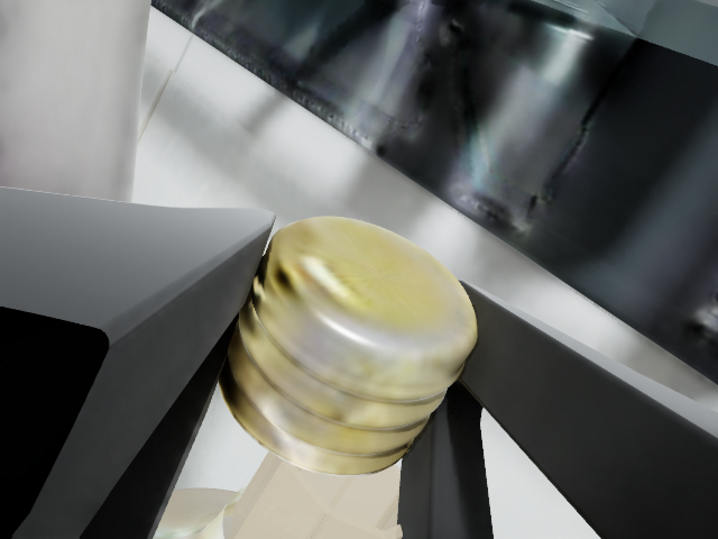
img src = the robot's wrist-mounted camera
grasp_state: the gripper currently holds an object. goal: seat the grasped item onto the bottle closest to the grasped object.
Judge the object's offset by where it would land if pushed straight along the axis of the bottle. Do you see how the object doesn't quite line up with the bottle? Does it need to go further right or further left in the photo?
It needs to go further right.

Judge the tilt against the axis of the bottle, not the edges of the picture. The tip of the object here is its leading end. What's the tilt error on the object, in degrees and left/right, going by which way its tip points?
3° right

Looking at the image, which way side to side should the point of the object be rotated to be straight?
Left

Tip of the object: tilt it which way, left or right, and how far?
3° to the left

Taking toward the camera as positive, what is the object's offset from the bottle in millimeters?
-0.6 mm

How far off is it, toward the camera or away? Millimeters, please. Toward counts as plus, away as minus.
-0.6 mm

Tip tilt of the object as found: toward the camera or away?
As found, the tip is tilted 17° away from the camera.

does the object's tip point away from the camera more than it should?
yes

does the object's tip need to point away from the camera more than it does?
no
